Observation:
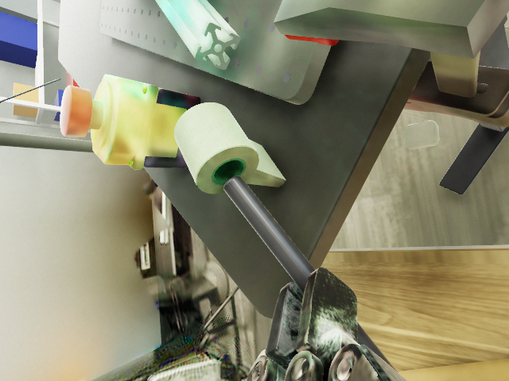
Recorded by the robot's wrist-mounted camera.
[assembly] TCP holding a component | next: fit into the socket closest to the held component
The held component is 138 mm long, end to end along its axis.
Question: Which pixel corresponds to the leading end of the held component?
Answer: (230, 181)
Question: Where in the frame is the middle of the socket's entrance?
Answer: (229, 172)
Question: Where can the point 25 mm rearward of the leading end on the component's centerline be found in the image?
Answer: (260, 218)
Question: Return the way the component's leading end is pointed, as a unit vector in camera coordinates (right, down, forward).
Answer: [-0.61, -0.75, 0.25]
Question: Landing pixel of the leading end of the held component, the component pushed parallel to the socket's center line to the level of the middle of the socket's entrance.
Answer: (228, 177)
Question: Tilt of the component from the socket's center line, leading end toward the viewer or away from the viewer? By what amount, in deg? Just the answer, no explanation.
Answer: Toward, 13.3°
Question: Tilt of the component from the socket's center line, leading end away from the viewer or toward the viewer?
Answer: Toward
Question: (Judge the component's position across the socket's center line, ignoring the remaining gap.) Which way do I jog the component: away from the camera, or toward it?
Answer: toward
